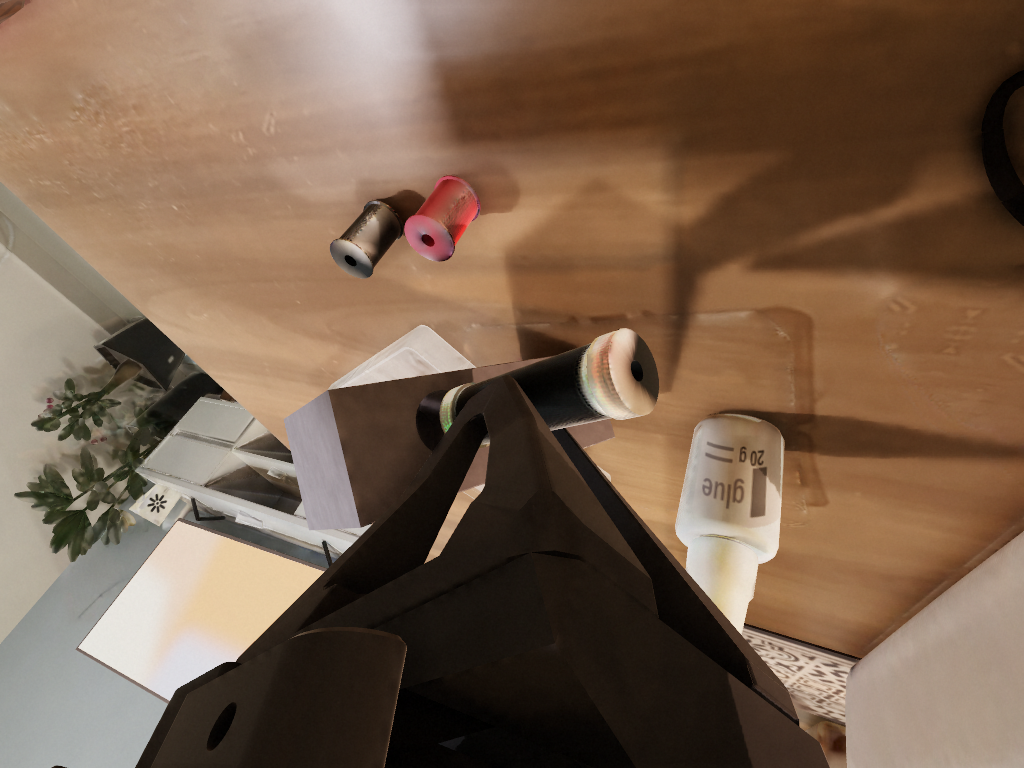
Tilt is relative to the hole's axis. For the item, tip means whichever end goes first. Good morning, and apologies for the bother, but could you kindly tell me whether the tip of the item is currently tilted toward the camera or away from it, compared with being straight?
Toward
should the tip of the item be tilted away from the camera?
yes
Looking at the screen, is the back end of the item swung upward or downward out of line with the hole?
downward
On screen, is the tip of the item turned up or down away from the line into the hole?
up
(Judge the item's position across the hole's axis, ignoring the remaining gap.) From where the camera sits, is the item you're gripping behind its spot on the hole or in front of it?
Behind
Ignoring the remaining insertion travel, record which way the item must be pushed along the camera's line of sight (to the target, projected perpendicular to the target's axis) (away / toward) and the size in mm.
Toward, 3.3 mm
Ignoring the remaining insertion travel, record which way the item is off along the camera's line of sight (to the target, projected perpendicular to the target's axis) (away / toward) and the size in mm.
Away, 3.3 mm
